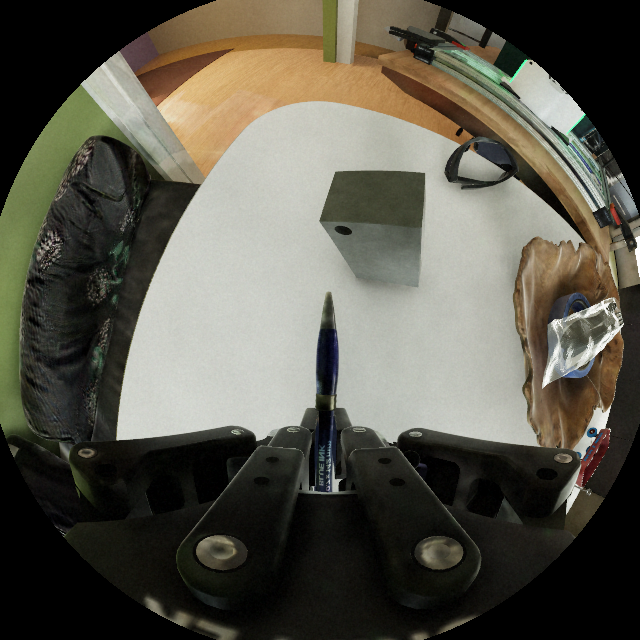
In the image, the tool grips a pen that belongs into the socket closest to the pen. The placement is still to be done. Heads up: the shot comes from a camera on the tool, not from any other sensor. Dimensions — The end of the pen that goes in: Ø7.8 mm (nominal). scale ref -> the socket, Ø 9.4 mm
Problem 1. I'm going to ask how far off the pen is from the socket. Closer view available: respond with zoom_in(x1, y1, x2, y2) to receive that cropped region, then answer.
zoom_in(280, 200, 470, 390)
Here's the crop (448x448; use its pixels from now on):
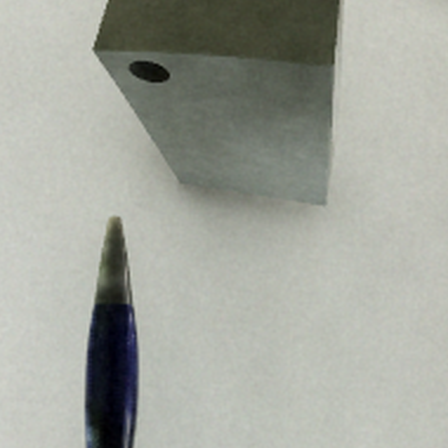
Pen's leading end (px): [114, 216]
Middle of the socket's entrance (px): [149, 71]
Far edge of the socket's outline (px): [146, 81]
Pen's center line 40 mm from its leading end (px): [111, 404]
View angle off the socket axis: 61.2 deg
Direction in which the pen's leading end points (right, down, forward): [0.02, -0.99, 0.11]
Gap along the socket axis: 33.0 mm
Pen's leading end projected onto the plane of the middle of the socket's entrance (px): [149, 84]
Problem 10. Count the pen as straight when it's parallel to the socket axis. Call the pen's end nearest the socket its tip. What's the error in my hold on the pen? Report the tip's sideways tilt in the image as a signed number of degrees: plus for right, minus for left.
-13.4°
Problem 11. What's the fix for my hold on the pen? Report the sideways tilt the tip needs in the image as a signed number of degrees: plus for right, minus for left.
13.4°
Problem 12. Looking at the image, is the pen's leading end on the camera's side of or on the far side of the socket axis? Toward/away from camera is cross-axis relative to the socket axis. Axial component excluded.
Far side
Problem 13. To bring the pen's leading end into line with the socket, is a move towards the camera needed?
Yes
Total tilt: 13.4 deg
